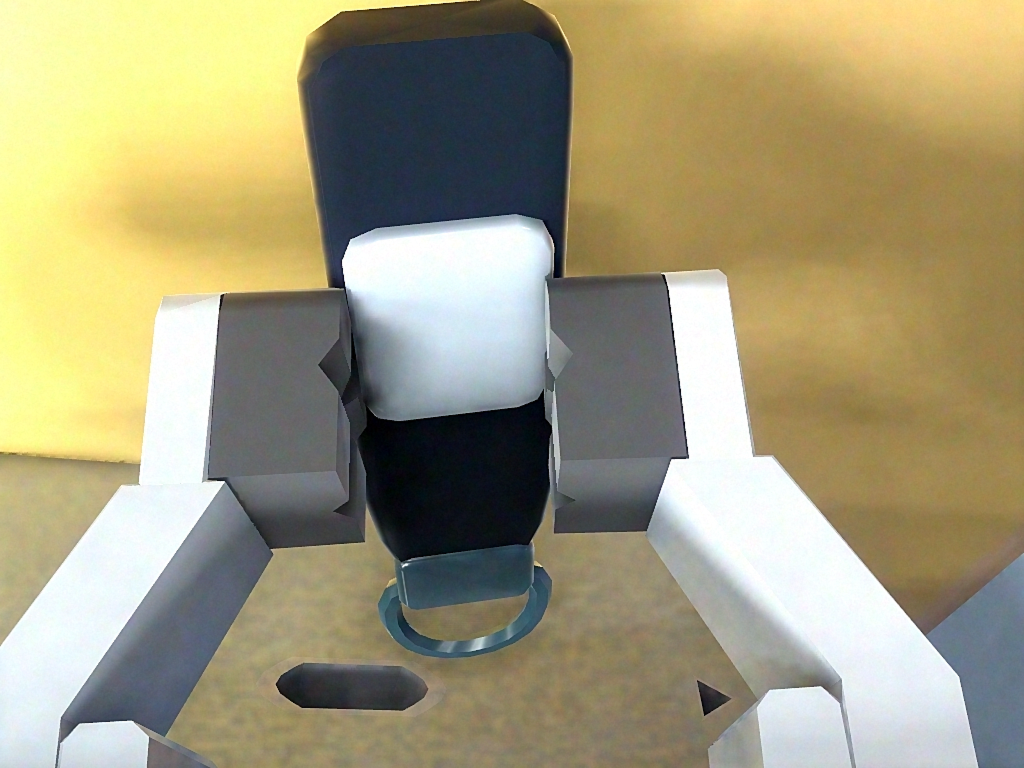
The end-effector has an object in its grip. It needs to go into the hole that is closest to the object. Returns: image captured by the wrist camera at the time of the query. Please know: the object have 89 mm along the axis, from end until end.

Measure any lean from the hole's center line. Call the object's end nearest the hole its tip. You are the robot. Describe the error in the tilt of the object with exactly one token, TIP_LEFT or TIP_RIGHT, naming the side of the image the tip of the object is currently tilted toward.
TIP_RIGHT
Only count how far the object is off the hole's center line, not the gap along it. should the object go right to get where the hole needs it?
no
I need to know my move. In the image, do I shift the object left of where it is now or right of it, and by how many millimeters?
Left of it, 13.4 mm
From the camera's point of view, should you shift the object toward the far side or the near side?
The far side
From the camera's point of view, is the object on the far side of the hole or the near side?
The near side
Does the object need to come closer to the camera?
No.
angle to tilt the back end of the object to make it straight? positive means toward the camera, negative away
-4°
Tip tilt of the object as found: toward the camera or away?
As found, the tip is tilted 4° away from the camera.
